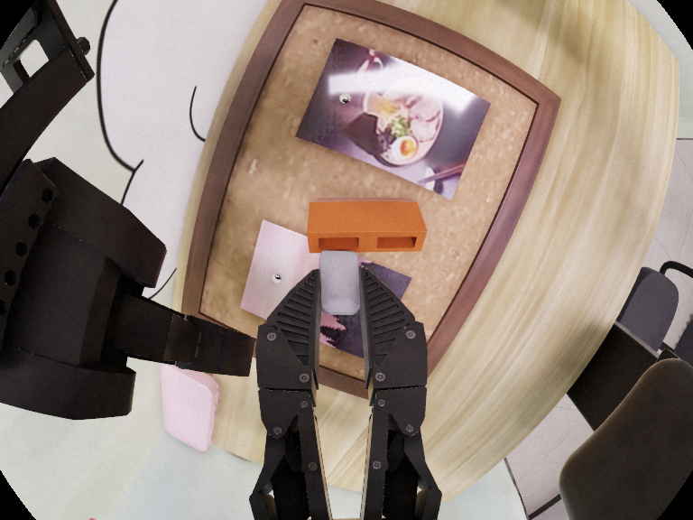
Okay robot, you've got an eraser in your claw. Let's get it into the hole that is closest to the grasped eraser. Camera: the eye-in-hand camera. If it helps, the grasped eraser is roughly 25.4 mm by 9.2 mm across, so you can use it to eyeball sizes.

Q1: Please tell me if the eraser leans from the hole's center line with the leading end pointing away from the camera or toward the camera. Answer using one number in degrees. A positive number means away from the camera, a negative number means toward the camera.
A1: -8
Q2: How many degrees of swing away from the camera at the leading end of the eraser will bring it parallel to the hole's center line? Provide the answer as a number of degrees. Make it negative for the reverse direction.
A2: 8
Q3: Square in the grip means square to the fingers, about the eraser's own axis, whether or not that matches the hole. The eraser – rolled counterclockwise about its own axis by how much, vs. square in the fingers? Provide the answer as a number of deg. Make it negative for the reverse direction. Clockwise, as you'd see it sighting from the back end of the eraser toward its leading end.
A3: -8
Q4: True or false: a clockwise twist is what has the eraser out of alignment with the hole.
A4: True
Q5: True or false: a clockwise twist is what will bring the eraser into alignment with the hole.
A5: False
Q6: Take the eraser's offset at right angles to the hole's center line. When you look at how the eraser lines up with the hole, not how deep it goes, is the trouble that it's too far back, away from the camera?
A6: Yes
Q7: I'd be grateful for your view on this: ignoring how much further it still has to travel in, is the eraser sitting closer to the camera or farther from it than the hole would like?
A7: farther
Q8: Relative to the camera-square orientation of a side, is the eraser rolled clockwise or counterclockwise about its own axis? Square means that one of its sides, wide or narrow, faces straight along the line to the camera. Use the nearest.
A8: clockwise
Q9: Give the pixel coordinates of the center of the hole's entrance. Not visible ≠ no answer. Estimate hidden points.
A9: [338, 243]
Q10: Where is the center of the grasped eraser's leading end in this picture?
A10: [338, 254]
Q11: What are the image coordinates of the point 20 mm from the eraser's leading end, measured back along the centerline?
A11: [339, 279]
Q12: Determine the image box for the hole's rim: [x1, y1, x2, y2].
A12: [317, 237, 359, 249]
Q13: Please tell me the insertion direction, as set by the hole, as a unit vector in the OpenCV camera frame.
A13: [-0.03, -0.76, 0.65]
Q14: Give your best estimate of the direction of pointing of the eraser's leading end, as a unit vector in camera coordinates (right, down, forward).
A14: [-0.05, -0.84, 0.54]
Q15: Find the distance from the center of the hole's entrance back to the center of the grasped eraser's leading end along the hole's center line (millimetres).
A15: 4.1 mm
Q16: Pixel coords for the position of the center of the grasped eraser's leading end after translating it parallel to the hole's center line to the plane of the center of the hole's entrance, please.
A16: [338, 249]
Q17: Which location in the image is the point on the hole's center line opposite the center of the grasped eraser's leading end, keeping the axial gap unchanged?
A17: [338, 247]
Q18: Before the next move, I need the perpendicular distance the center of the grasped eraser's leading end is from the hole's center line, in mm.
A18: 6.1 mm
